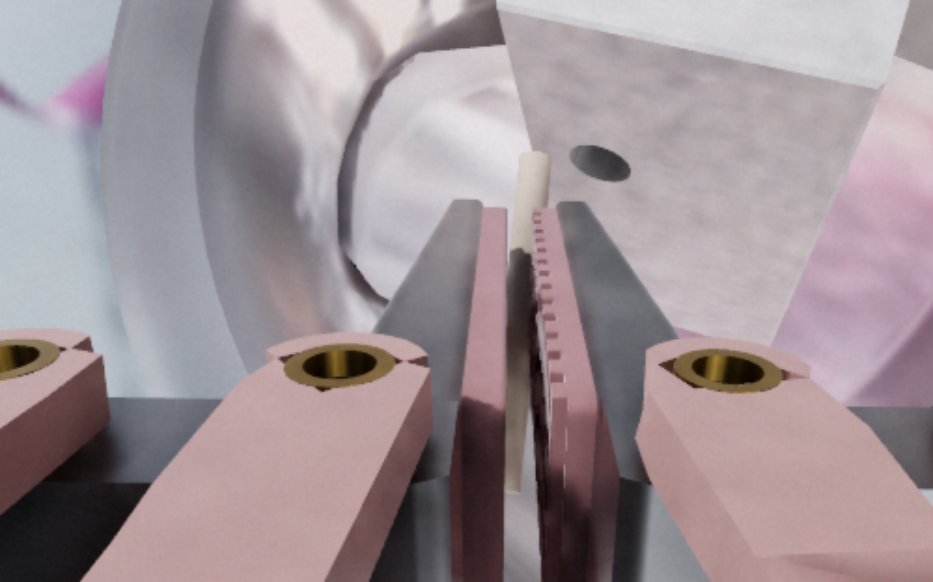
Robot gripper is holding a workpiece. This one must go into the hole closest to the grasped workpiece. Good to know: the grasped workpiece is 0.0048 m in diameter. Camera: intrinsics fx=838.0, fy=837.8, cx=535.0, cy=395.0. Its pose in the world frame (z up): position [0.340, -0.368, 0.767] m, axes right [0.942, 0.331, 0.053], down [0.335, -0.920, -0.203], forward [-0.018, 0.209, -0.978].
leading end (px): (535, 159)
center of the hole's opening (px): (599, 164)
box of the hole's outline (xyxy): [569, 144, 630, 182]
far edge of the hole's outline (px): (593, 177)
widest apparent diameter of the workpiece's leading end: 33 px
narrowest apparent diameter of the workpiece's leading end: 16 px
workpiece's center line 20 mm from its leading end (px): (522, 291)
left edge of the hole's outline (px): (569, 152)
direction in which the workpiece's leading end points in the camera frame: [0.09, -0.98, 0.20]
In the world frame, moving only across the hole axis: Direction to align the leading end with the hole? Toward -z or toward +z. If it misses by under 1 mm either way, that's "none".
-z
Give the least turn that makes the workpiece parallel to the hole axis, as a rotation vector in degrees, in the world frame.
[-1, 0, -14]
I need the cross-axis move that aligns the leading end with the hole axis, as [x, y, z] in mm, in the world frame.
[8.6, 0.0, -9.2]
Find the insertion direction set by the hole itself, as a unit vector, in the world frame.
[0.00, 1.00, 0.00]
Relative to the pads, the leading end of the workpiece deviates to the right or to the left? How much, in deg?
5° right
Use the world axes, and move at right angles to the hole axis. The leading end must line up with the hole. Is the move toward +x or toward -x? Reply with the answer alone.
+x
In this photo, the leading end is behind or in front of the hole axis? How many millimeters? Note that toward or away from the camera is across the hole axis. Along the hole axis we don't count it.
8.5 mm in front
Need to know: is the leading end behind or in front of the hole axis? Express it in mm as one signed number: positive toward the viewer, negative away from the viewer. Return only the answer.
8.5
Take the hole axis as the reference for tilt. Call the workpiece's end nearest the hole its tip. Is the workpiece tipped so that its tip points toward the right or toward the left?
Its tip points toward the left.
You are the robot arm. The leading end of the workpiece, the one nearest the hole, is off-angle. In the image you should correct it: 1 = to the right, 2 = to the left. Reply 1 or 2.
1
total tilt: 14°
